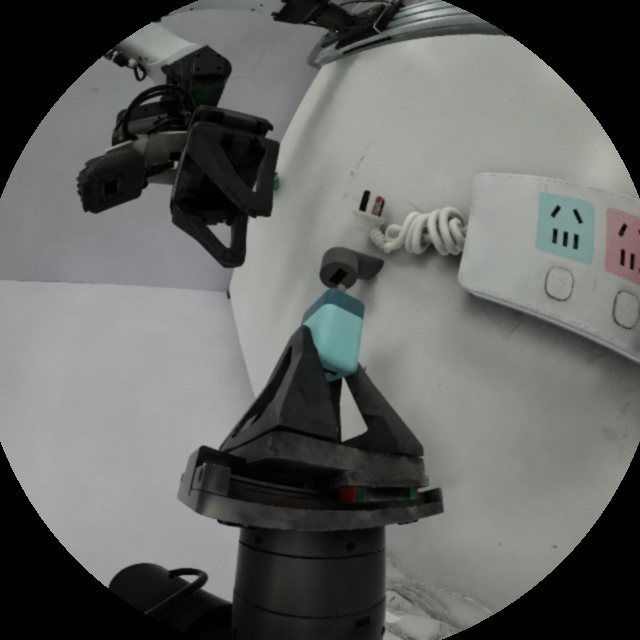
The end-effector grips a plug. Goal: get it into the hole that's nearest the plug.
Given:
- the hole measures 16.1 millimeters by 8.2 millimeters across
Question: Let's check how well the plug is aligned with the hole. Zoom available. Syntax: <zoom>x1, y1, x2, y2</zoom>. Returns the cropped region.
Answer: <zoom>260, 220, 400, 360</zoom>
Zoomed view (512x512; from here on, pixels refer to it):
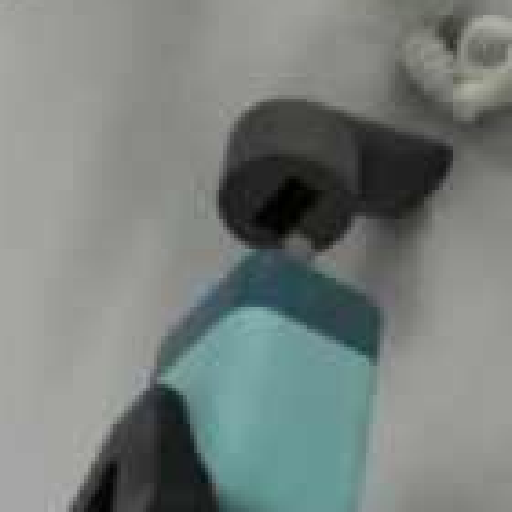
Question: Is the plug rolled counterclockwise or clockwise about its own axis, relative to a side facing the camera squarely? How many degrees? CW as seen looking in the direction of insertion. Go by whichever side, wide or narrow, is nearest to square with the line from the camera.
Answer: clockwise, 24°
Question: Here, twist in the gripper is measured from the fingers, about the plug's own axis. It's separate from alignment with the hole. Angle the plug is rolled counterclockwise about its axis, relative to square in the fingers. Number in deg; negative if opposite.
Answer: +5
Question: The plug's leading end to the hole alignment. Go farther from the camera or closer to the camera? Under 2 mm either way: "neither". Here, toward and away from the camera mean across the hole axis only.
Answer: farther
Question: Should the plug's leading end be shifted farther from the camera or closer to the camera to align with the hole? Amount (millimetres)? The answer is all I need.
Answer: farther, 9.8 mm
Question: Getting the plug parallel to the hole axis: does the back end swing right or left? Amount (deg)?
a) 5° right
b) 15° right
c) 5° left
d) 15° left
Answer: a
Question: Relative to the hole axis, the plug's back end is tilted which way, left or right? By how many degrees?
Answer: left, 5°
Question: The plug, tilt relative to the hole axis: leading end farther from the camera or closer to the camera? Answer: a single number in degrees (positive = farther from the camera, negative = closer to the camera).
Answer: -6
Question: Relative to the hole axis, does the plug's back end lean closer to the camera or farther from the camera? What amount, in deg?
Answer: farther, 6°
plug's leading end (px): [282, 255]
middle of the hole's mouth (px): [286, 207]
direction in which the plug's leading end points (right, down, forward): [0.20, -0.83, 0.52]
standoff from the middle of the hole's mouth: 25.0 mm
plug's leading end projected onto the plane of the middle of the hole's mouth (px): [290, 172]
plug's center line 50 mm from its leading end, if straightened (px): [258, 485]
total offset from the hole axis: 9.8 mm
